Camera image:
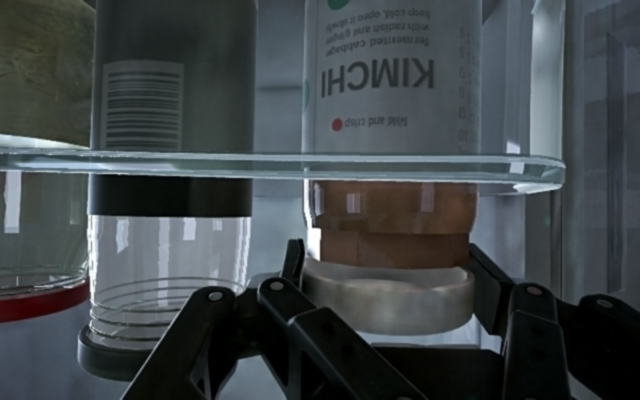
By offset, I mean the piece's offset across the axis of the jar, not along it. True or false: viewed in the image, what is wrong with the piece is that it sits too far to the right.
False
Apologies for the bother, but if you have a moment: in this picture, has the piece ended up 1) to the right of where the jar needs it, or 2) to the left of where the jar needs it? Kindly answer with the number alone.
2
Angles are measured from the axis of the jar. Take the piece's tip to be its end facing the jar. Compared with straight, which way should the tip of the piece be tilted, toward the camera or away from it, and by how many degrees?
Away from the camera, 3°
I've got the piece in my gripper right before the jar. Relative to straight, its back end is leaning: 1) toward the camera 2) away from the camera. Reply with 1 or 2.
2
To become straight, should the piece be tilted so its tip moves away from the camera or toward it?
It should be tilted so its tip moves away from the camera.
